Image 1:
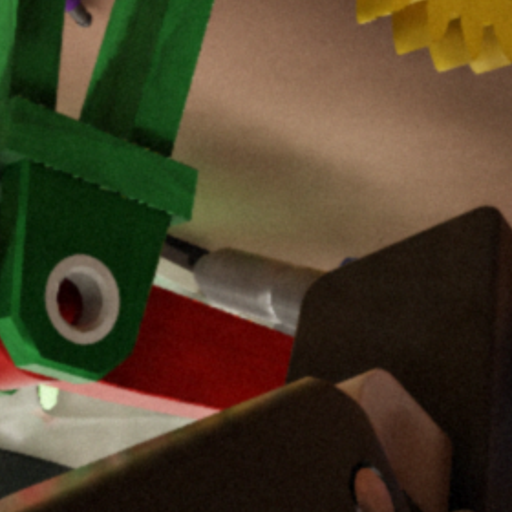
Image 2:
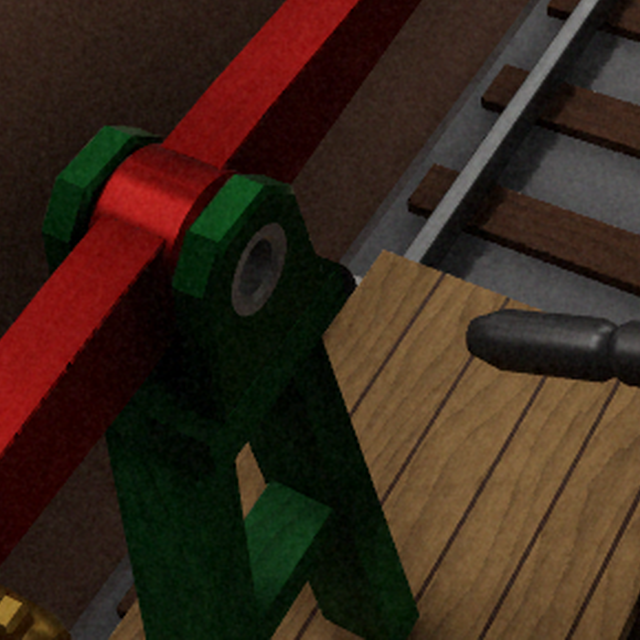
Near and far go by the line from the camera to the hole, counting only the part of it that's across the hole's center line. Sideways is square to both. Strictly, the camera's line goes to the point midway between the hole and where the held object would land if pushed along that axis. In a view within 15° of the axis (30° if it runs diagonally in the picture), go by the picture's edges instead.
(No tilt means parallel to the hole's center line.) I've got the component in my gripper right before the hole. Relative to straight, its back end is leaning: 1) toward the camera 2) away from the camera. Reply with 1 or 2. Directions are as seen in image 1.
1
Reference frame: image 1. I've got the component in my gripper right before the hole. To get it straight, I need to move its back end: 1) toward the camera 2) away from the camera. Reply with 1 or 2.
2
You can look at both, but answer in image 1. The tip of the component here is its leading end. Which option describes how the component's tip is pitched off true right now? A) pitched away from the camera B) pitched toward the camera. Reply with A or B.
A
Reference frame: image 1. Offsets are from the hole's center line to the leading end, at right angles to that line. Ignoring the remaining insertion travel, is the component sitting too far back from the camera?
No.
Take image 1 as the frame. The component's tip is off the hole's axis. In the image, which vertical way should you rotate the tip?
Down
